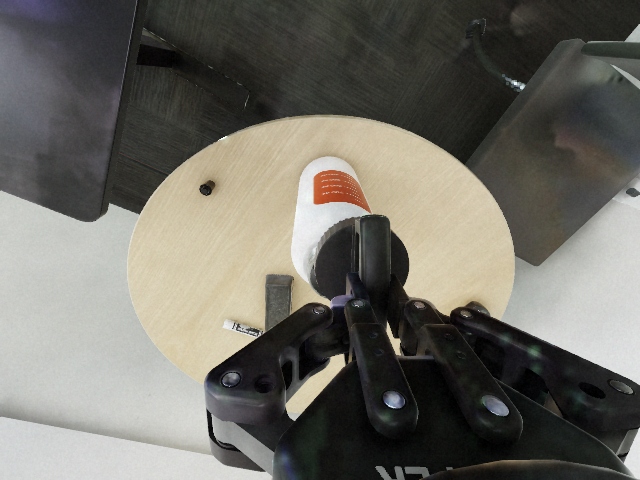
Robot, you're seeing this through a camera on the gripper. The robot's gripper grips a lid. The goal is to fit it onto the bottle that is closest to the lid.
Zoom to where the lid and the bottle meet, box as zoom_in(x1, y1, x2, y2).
zoom_in(260, 130, 500, 370)
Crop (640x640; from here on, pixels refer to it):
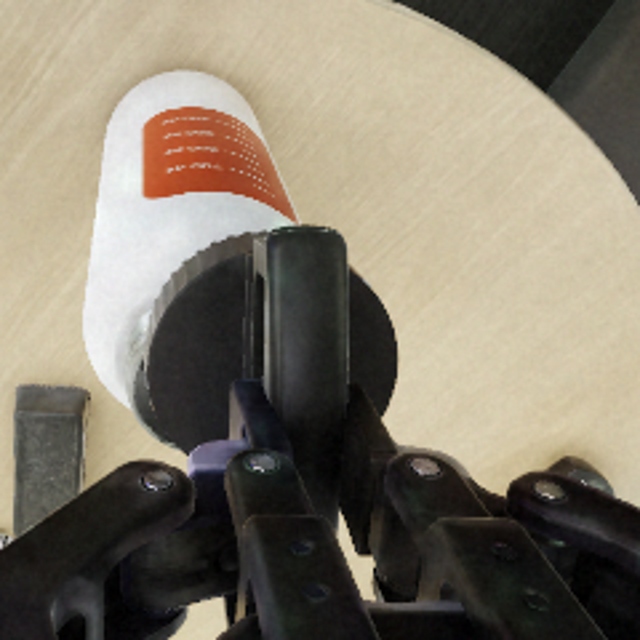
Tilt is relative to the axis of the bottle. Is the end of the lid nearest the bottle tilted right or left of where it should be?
left
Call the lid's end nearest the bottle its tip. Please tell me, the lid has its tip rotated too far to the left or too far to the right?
Too far to the left.
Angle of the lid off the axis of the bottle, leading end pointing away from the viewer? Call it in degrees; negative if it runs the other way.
13
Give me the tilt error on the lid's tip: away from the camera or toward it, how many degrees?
Away from the camera, 13°
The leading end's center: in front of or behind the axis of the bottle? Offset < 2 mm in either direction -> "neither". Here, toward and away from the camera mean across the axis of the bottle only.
In front
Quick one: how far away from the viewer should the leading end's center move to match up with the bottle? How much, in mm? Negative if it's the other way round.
21.9
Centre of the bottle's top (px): (216, 391)
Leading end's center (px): (260, 343)
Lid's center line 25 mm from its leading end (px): (275, 378)
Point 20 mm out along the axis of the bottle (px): (222, 433)
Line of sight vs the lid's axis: 23°
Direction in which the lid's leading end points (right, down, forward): [-0.02, -0.29, 0.96]
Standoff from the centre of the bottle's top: 8.8 mm
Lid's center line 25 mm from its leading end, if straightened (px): (273, 397)
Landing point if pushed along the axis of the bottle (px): (256, 327)
